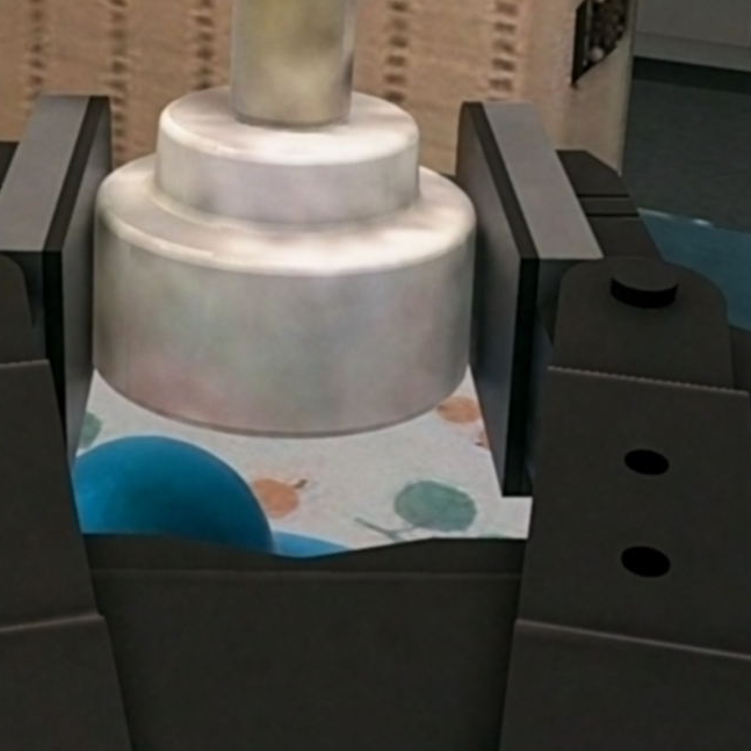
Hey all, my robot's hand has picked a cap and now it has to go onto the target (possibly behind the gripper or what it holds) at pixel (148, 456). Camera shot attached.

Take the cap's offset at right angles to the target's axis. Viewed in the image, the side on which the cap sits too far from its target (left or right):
Right
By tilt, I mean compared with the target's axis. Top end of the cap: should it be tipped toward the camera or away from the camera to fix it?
toward
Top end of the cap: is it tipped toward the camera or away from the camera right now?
away
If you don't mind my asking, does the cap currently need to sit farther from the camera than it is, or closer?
farther
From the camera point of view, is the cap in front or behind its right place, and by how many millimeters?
In front, 17.9 mm
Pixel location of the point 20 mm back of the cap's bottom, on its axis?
(288, 157)
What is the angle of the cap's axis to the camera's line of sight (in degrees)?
66°
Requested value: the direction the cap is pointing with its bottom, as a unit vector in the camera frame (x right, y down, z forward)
[-0.05, 0.97, 0.23]
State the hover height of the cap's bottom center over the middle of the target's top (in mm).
22.7 mm
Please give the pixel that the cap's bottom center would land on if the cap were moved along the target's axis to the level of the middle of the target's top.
(267, 558)
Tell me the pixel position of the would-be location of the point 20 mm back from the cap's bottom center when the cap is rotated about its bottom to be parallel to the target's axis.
(288, 162)
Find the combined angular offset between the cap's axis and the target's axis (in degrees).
4°
